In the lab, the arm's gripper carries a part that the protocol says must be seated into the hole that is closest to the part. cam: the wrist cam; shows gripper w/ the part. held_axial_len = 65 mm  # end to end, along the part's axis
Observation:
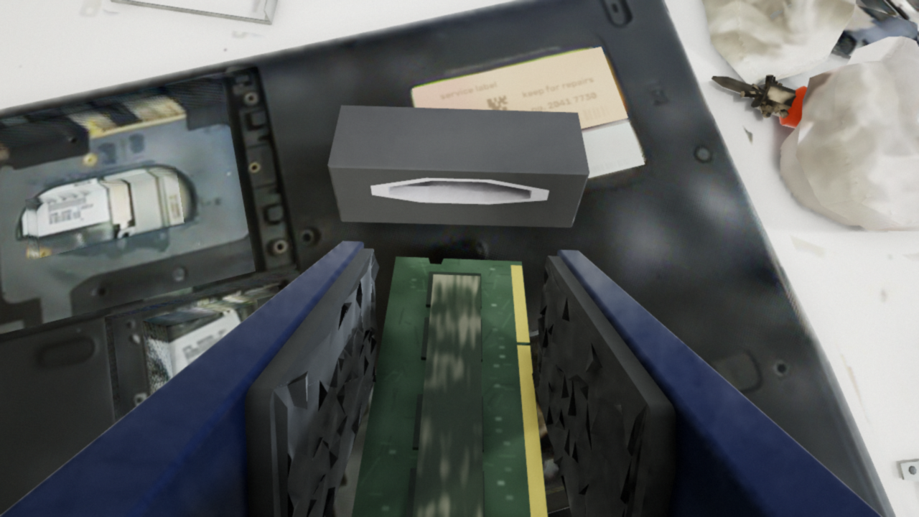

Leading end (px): (458, 260)
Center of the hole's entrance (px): (460, 191)
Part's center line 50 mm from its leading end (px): (451, 470)
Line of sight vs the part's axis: 41.9°
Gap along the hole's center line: 13 mm
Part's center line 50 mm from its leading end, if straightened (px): (455, 493)
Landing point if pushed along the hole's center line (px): (459, 218)

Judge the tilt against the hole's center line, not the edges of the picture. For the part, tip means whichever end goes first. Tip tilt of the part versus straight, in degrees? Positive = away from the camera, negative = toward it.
+12.4°

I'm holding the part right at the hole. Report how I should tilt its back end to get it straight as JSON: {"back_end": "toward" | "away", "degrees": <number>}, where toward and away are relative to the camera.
{"back_end": "away", "degrees": 12.4}

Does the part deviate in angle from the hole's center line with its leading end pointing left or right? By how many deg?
Right, 0.8°

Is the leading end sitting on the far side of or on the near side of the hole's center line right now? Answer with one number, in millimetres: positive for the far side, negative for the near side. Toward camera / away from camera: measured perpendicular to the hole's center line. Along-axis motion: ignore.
10

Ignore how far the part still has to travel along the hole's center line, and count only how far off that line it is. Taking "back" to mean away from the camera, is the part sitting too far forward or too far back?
too far back
